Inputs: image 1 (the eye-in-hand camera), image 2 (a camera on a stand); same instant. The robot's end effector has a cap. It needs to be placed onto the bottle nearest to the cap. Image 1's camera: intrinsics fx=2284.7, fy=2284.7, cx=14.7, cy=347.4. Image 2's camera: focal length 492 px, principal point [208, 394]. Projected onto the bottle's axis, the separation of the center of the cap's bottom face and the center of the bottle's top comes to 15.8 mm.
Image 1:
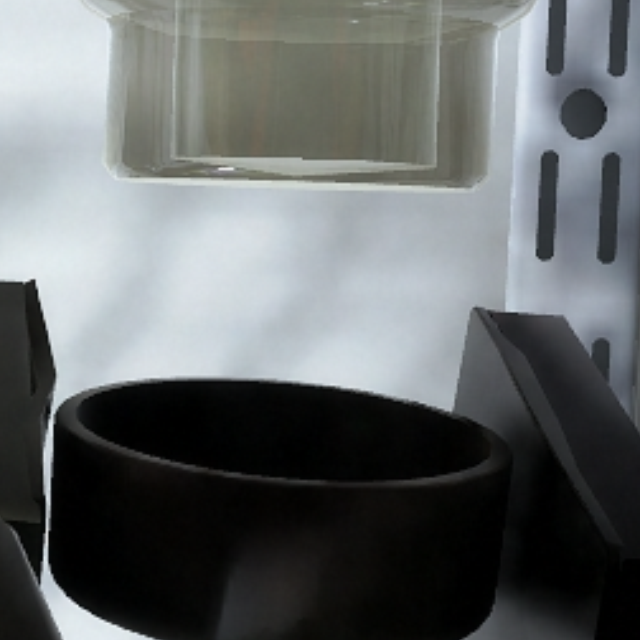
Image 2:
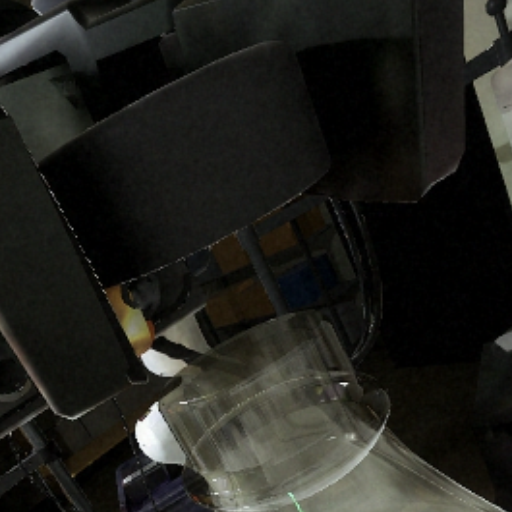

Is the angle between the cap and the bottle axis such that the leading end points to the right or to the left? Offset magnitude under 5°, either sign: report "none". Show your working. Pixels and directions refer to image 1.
Leading end at [281, 426]
10 mm back along its center line: [269, 570]
If it were straight, that would be at [275, 576]
The difference has a component of 6.4 px to the left
At about 15.07 px/mm, that's 6.4 / 15.07 = 0.4 mm
Its rear end leans asin(0.4 / 10) = 2° that way, so its leading end points to the right
So: none
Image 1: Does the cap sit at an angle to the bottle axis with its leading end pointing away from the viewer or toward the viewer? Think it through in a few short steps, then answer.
Leading end at [281, 426]
10 mm back along its center line: [269, 570]
If it were straight, that would be at [275, 576]
The difference has a component of 3.2 px away from the viewer
At about 2.24 px/mm, that's 3.2 / 2.24 = 1.4 mm
Its rear end leans asin(1.4 / 10) = 8° that way, so its leading end points toward the viewer
So: toward
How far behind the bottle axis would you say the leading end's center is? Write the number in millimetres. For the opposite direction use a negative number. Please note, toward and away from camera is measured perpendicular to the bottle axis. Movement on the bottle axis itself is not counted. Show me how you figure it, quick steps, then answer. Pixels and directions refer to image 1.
Image 1: leading end at [281, 426], bottle at [293, 186]
Image 2: leading end at [196, 226], bottle at [237, 353]
Let g be the gap along the axis, d the offset away from image 1's camera, and s the offset to the right in image 1
s ≈ -0.1 mm
In image 1 it looks 15.9 mm out along the axis: 1.0 g + 0.02 d = 15.9
In image 2 it looks 2.5 mm across the axis (right is positive): 0.51 d + 0.86 s = 2.5
Solving: g = 15.8 mm, d = 5.1 mm
So: 5.1
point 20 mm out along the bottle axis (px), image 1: [279, 498]
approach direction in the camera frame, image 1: [0.04, -1.00, -0.06]
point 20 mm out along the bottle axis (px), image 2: [159, 204]
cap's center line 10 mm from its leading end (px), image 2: [154, 132]
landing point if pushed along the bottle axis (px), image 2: [260, 351]
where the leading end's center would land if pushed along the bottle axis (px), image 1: [292, 187]
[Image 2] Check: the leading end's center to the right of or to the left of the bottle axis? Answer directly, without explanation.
right
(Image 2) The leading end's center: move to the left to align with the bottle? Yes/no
yes
